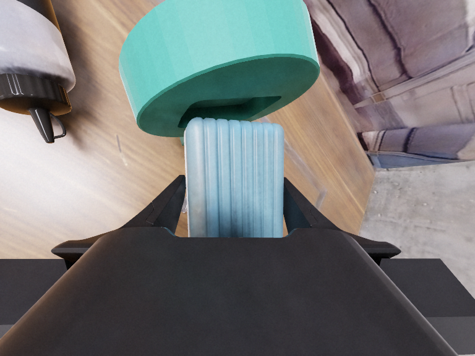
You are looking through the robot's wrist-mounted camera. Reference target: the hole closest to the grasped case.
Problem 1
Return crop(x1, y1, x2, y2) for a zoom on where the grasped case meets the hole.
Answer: crop(120, 40, 320, 240)
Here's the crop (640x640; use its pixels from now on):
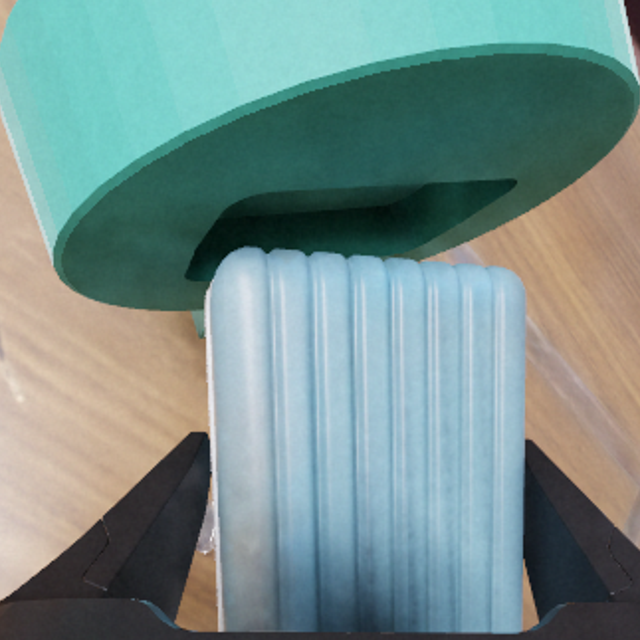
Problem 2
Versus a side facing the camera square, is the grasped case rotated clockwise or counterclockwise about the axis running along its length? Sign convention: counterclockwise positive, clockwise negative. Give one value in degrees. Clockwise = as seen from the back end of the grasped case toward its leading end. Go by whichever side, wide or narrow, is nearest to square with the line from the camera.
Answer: -18
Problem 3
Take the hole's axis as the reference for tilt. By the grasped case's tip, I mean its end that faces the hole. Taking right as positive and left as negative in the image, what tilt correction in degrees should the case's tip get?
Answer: -15°
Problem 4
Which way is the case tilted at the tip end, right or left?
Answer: Right
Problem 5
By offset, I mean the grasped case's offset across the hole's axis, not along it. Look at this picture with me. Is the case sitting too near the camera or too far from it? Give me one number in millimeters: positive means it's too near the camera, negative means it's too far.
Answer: +3.4 mm
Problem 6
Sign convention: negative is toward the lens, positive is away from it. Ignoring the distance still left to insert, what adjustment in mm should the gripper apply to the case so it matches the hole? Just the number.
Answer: 3.4
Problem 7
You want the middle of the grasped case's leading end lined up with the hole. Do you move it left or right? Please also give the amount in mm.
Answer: Right, 0.5 mm
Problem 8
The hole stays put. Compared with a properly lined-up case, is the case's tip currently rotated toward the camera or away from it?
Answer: The tip is rotated 2° away from the camera.
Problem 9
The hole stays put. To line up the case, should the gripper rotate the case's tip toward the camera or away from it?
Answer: Rotate the tip 2° toward the camera.
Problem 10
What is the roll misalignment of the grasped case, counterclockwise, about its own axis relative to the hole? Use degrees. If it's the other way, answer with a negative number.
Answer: 12
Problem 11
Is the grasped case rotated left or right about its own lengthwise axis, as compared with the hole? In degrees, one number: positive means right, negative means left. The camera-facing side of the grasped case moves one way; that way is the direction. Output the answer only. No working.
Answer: -12
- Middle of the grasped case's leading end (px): (359, 270)
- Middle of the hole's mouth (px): (350, 232)
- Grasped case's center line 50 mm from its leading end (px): (362, 465)
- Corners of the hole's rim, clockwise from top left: (227, 194), (534, 177), (413, 252), (175, 285)
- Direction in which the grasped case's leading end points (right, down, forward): [-0.01, -1.00, -0.09]
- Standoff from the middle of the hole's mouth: 10.5 mm
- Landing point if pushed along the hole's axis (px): (347, 229)
